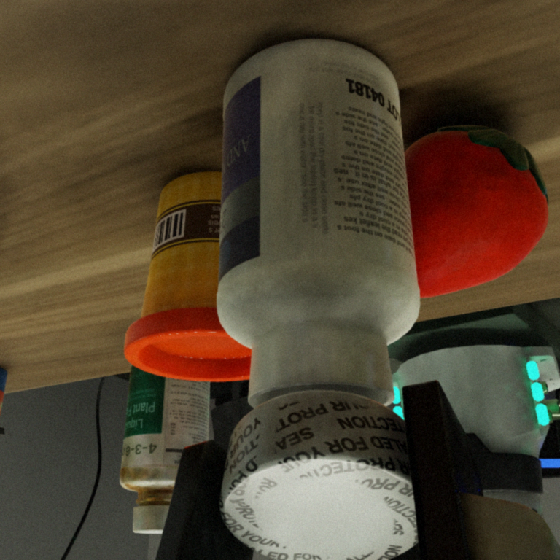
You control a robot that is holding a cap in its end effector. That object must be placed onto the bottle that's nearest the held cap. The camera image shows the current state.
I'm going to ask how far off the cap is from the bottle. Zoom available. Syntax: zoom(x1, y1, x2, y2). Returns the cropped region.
zoom(180, 280, 460, 560)
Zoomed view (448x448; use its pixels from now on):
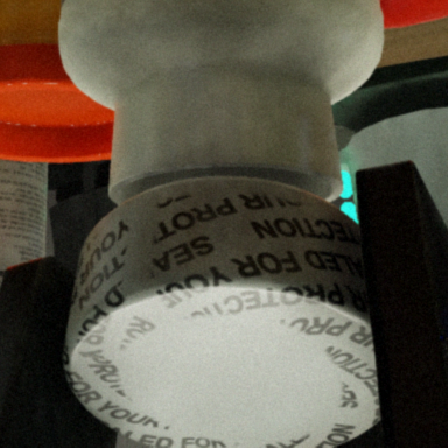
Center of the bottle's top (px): [225, 195]
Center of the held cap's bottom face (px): [227, 267]
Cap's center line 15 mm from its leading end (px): [227, 372]
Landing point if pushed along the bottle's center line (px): [225, 191]
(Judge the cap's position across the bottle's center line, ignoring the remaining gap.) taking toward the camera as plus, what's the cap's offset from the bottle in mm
+2 mm
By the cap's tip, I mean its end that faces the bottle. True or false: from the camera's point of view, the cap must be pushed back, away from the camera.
True
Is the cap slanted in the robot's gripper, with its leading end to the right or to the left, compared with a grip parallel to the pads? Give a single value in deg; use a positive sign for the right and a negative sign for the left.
-1
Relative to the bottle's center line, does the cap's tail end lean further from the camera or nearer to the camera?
Nearer
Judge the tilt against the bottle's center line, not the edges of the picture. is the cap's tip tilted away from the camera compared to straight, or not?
yes
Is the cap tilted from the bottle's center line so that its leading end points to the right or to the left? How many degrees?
Right, 2°
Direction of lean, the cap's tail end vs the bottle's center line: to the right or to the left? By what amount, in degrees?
Left, 2°
